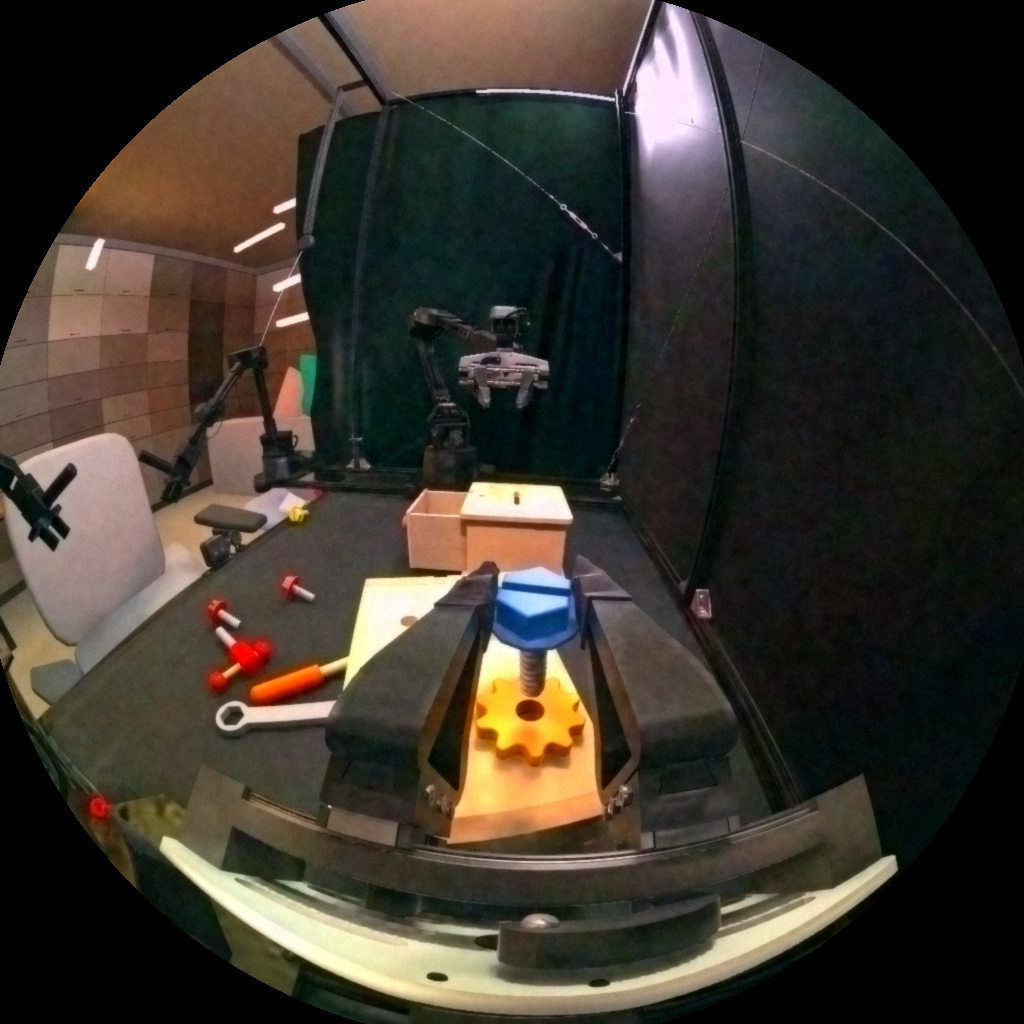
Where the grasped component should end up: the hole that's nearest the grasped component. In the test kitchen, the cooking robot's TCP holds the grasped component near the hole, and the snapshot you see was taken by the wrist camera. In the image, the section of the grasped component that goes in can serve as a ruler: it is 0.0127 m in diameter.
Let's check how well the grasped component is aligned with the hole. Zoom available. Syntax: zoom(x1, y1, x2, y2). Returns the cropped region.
zoom(450, 600, 600, 750)
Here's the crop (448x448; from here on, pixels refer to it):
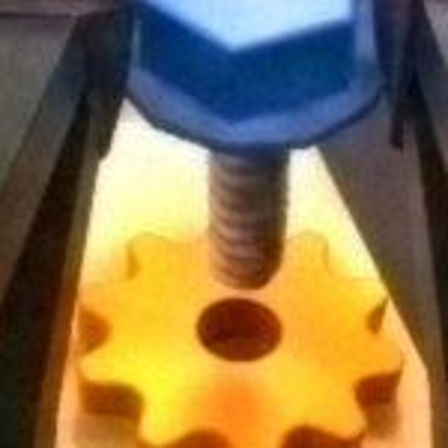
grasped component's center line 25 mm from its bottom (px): (248, 157)

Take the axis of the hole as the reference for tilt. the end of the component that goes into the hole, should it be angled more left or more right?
left

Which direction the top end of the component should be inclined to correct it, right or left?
It should be inclined to the right.
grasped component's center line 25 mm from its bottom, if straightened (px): (260, 141)
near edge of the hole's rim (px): (234, 361)

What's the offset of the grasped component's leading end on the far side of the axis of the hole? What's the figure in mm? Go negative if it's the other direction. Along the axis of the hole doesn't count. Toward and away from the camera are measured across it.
0.0
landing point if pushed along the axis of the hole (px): (237, 328)
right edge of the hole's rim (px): (281, 333)

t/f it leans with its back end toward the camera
true
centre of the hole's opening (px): (239, 329)
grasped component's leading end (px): (245, 261)
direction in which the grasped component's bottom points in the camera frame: [0.02, 0.88, 0.47]
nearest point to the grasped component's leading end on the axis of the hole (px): (248, 262)
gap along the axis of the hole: 16.7 mm
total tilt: 8°
